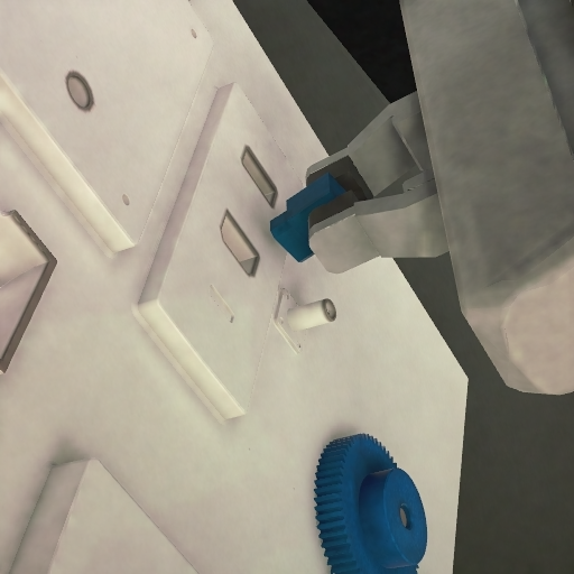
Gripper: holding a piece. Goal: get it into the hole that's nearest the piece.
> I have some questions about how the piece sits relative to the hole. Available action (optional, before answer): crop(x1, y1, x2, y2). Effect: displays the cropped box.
crop(200, 170, 340, 310)
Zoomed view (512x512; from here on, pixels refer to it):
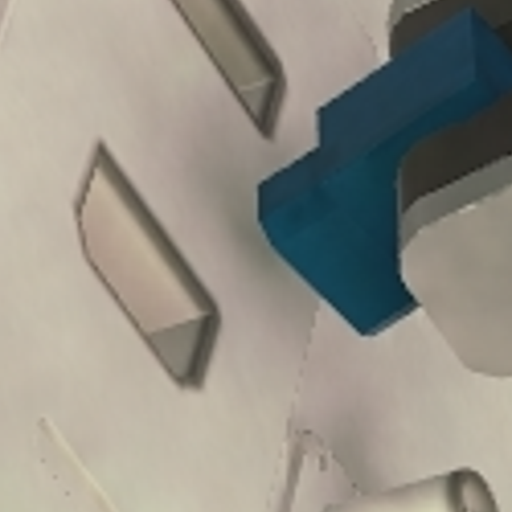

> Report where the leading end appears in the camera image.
(315, 267)

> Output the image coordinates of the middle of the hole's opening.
(146, 274)

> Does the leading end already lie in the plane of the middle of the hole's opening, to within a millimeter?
No

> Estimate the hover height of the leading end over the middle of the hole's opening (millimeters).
10.9

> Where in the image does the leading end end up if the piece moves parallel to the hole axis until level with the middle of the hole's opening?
(213, 301)

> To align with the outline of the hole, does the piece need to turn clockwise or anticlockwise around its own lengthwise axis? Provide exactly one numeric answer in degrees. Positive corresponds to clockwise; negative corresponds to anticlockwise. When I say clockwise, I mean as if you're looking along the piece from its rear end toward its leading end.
+1

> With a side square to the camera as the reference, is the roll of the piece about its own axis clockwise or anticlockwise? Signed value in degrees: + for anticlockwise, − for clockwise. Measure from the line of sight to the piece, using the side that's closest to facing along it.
+29

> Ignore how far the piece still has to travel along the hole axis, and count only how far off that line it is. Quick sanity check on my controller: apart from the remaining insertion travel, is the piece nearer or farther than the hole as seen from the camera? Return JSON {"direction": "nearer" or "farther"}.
{"direction": "farther"}

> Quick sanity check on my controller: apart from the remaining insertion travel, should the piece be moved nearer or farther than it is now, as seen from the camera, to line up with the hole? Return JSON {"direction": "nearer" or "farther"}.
{"direction": "nearer"}

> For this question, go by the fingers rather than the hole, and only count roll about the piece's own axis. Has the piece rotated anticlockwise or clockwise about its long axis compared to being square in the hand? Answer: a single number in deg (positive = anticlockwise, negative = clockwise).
0
